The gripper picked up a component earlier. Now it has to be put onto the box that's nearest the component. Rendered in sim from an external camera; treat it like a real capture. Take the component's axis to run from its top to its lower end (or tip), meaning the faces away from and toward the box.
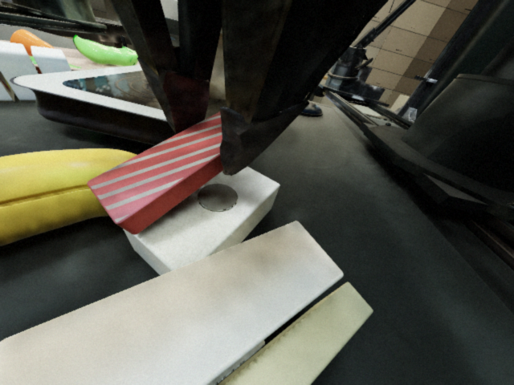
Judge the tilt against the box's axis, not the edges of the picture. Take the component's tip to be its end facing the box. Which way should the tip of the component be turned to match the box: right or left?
Left
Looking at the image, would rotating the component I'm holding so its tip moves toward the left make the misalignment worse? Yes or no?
No
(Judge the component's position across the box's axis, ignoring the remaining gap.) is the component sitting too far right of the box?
no
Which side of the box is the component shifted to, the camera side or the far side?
The far side, 10.3 mm.
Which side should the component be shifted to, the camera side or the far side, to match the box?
The camera side, 10.3 mm.
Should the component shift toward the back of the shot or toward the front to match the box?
Toward the front
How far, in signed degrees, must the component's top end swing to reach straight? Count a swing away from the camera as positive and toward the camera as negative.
+11°
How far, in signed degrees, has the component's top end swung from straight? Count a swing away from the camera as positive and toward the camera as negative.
-11°
